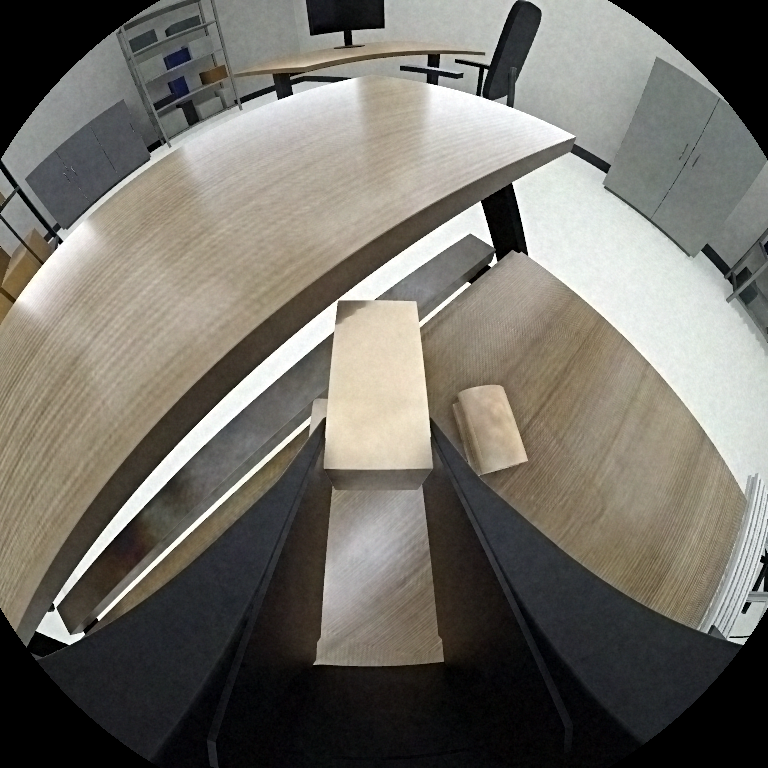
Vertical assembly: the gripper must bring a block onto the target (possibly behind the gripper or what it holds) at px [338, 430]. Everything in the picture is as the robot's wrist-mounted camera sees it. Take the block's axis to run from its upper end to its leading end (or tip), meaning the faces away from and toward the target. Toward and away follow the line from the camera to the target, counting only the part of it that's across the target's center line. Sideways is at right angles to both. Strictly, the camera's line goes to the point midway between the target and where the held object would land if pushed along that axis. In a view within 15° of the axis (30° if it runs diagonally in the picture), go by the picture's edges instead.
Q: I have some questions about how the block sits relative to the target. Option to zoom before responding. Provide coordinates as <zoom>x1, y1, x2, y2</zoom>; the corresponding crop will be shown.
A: <zoom>210, 260, 480, 530</zoom>
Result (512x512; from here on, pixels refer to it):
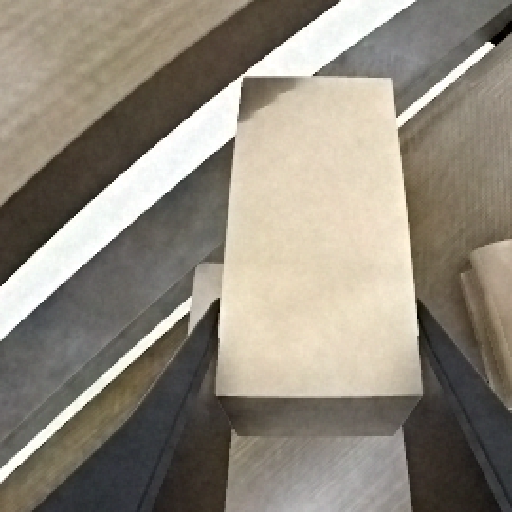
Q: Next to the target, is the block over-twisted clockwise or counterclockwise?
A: counterclockwise
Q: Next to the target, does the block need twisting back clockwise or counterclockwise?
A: clockwise
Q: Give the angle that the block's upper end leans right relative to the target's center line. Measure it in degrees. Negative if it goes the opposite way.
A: 6.4
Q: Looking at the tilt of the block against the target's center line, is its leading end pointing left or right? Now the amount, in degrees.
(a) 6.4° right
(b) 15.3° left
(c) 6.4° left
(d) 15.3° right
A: c
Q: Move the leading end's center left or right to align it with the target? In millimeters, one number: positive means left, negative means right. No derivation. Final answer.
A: 17.3
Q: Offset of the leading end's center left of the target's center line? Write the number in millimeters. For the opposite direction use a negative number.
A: -17.3
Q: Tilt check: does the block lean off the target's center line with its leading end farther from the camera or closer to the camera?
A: closer
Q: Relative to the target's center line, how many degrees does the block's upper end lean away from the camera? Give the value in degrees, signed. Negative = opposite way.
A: 6.9
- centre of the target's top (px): (244, 322)
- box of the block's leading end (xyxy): [237, 166, 394, 436]
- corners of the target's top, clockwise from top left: (194, 260), (306, 264), (300, 388), (181, 381)
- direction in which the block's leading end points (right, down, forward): [-0.04, 0.52, 0.86]
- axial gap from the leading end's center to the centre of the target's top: 22.3 mm
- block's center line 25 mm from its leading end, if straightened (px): (308, 242)
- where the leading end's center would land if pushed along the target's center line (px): (318, 314)
